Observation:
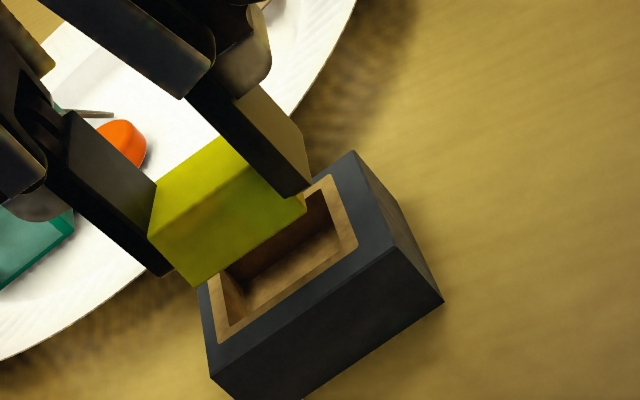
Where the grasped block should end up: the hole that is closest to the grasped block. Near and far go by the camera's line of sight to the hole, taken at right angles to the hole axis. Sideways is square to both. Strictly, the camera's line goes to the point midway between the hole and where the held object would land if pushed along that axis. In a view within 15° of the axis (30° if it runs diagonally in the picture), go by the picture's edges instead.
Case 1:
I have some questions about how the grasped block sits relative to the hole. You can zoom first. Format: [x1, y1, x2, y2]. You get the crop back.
[150, 120, 420, 390]
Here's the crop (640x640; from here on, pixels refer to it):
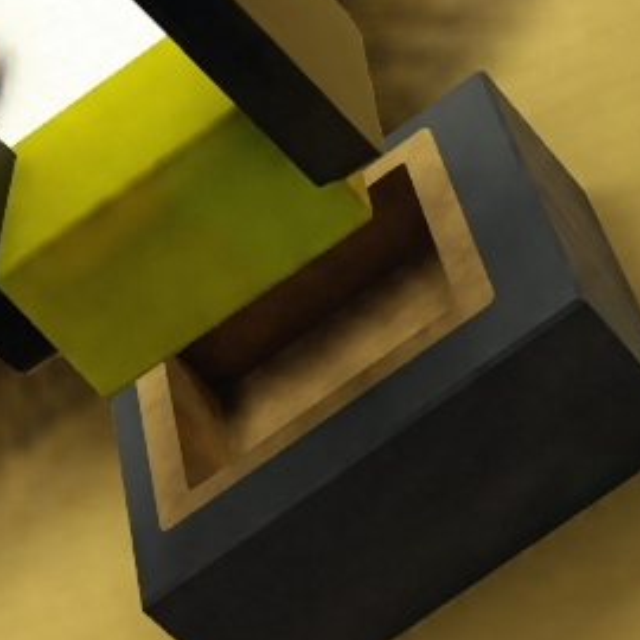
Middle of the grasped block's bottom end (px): [232, 247]
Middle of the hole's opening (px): [300, 321]
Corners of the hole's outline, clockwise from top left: [159, 336], [404, 160], [457, 303], [188, 492]
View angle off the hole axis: 58.2 degrees
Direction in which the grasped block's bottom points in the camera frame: [0.58, 0.70, 0.43]
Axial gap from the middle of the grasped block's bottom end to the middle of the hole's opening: 11 mm
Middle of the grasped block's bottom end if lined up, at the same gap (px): [232, 250]
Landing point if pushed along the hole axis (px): [300, 317]
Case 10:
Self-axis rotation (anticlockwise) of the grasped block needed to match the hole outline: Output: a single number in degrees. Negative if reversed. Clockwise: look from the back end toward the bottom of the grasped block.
0.9
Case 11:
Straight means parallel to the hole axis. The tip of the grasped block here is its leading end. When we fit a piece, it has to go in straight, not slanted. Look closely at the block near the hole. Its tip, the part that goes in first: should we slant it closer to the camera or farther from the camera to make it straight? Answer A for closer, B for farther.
B
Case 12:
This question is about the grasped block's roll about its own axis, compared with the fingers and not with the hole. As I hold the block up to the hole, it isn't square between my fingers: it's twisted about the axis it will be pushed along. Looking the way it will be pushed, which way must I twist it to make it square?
Clockwise
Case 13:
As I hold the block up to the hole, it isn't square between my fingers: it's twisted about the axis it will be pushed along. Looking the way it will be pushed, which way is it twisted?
Counterclockwise
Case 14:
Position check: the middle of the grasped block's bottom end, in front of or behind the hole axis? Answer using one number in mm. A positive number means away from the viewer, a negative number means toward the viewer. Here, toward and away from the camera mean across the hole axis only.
0
